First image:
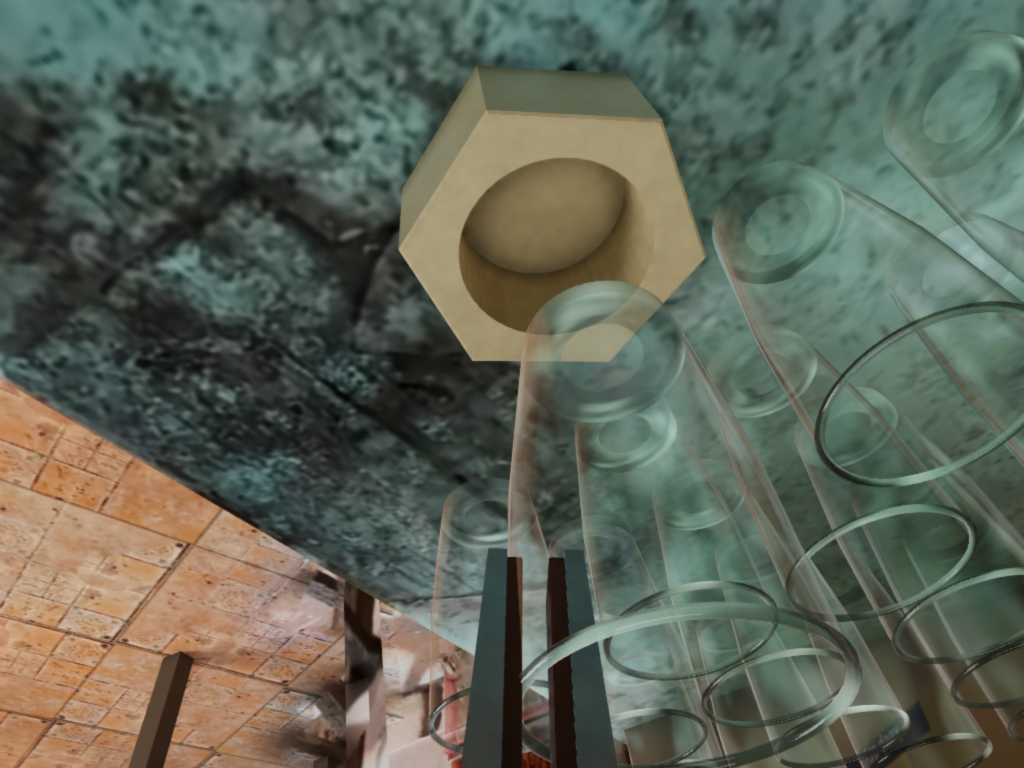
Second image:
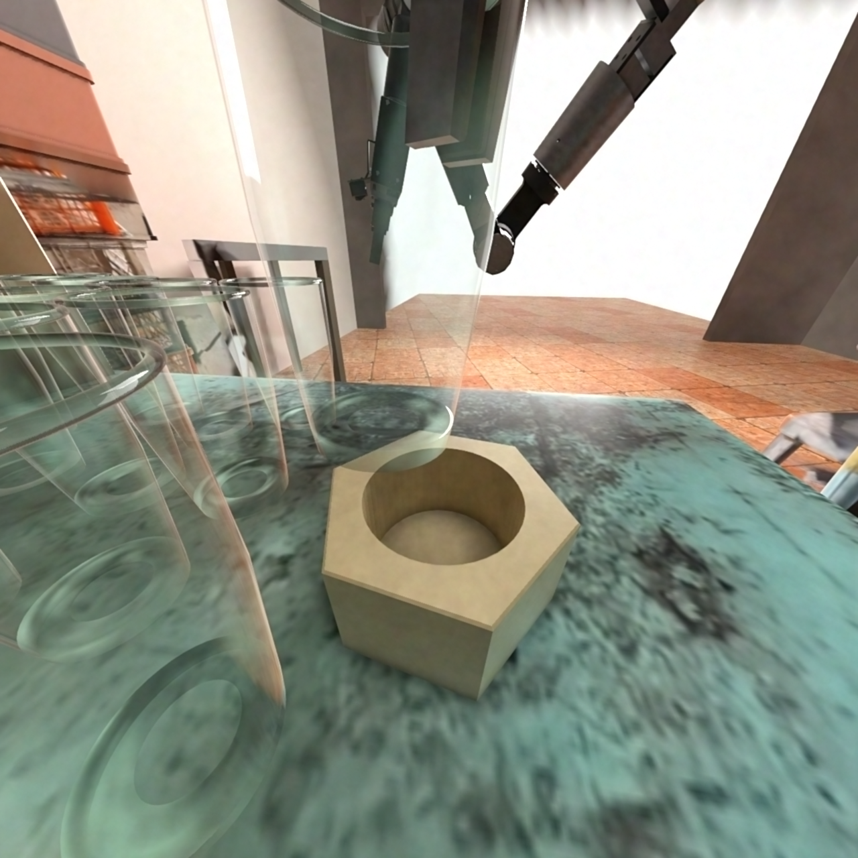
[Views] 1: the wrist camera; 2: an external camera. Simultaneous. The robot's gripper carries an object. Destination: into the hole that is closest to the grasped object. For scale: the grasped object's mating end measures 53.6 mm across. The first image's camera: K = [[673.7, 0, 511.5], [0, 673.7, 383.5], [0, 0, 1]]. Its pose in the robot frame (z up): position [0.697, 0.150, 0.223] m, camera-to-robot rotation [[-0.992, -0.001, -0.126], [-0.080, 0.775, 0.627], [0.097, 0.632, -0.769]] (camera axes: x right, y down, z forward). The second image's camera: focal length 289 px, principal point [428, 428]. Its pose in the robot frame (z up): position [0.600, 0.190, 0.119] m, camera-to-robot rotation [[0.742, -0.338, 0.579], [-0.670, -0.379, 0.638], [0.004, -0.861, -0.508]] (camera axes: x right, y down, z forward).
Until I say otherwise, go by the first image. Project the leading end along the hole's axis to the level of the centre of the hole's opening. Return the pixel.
[585, 306]
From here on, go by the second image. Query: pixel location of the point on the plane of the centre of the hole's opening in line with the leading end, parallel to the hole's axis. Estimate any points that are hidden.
[388, 482]
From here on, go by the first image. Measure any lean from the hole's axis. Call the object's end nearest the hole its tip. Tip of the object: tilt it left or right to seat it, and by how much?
Left by 3°
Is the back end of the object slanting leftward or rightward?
It slants leftward.
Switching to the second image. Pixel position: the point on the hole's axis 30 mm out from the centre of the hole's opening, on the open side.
[445, 422]
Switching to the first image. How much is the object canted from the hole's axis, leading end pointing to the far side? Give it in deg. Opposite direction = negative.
+1
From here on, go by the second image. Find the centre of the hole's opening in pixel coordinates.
[442, 492]
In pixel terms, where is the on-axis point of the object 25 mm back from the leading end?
[382, 363]
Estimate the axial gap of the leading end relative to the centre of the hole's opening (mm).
21.9 mm
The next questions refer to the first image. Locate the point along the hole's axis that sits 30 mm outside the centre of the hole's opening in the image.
[573, 308]
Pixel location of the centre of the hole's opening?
[557, 254]
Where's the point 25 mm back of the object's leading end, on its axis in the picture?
[612, 401]
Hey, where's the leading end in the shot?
[599, 346]
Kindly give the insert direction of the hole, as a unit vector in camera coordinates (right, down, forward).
[-0.10, -0.63, 0.77]
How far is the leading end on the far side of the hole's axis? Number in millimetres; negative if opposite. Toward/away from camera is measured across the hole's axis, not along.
+21.3
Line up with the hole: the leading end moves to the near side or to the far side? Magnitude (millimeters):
Near side, 21.3 mm
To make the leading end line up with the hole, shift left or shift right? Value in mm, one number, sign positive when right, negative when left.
-3.5
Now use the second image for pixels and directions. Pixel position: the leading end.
[384, 434]
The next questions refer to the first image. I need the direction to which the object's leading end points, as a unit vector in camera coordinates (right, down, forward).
[-0.04, -0.63, 0.77]
